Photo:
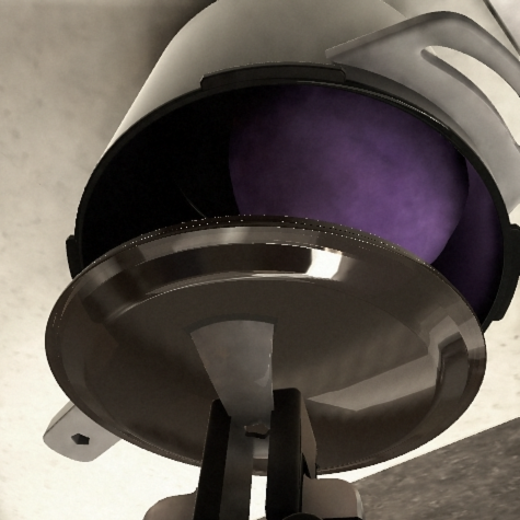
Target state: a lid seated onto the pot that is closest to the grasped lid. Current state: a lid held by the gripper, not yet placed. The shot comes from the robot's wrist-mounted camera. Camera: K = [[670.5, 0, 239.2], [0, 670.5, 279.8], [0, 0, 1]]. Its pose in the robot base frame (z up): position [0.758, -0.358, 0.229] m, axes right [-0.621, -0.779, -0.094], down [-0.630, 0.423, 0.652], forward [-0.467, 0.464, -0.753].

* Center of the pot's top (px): (286, 281)
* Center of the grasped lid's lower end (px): (262, 363)
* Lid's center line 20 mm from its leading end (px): (258, 430)
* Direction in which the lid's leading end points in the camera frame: [0.06, -0.74, 0.67]
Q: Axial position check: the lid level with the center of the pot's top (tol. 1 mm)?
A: No
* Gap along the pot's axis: 13.8 mm
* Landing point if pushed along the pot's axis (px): (265, 327)
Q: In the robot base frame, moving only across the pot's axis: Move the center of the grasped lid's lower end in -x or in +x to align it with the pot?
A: +x
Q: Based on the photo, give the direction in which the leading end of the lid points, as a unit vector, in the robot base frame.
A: [0.12, -0.06, -0.99]
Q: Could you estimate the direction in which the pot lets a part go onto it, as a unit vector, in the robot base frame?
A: [0.00, 0.00, -1.00]
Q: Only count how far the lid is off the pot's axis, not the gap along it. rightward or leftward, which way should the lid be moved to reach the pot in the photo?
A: rightward
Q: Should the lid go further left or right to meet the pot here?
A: right
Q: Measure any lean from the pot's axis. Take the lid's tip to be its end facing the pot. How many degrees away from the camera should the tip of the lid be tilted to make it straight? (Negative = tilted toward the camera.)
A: 7°
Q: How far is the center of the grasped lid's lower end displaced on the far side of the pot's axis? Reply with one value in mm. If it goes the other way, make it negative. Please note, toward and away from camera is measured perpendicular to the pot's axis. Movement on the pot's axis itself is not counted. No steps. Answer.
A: 17.8
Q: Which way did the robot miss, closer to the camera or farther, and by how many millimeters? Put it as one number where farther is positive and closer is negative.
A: +17.8 mm
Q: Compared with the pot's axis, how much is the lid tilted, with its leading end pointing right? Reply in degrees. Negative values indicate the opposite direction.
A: -2
